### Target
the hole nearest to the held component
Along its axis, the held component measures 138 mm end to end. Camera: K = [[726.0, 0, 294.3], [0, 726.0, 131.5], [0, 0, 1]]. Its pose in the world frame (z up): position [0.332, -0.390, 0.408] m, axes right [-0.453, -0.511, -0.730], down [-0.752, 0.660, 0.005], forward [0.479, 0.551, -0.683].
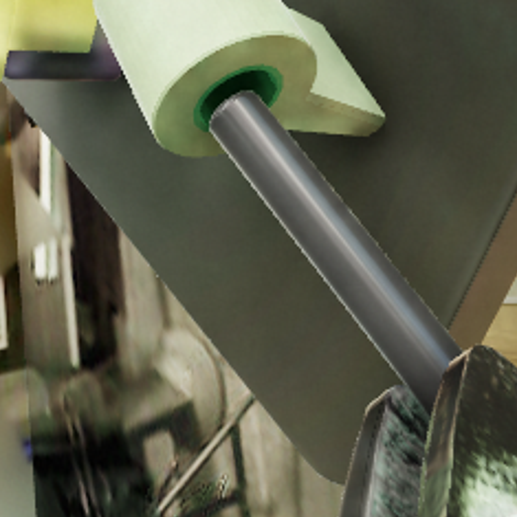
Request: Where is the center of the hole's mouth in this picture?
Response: [238, 100]
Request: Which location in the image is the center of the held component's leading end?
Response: [229, 106]
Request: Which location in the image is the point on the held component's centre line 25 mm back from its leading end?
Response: [310, 209]
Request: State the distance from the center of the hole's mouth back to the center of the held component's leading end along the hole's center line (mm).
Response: 3 mm
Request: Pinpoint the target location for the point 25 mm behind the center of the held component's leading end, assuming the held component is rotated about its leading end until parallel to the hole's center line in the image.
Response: [288, 213]
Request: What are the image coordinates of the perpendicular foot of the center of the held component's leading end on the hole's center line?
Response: [244, 110]
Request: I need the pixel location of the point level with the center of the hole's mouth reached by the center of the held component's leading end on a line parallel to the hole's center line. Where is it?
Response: [223, 96]
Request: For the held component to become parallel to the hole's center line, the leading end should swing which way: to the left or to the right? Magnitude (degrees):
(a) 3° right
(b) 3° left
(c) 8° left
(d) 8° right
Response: d
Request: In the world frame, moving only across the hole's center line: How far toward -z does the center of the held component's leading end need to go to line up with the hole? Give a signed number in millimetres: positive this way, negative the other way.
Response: 4
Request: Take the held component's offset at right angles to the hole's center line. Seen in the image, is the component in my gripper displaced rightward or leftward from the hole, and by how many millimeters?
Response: Leftward, 2 mm
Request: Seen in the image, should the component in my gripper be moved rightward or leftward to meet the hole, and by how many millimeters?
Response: Rightward, 2 mm
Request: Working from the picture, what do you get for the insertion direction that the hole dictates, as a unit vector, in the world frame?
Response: [1.00, 0.00, 0.00]
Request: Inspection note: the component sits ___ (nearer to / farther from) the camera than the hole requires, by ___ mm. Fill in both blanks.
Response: Nearer to, 4 mm
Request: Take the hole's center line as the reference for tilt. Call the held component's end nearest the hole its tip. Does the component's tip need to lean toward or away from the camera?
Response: It needs to lean away from the camera.
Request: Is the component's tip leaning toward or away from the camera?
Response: It's leaning toward the camera.
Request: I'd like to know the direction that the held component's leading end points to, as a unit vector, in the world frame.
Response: [0.96, -0.05, 0.27]
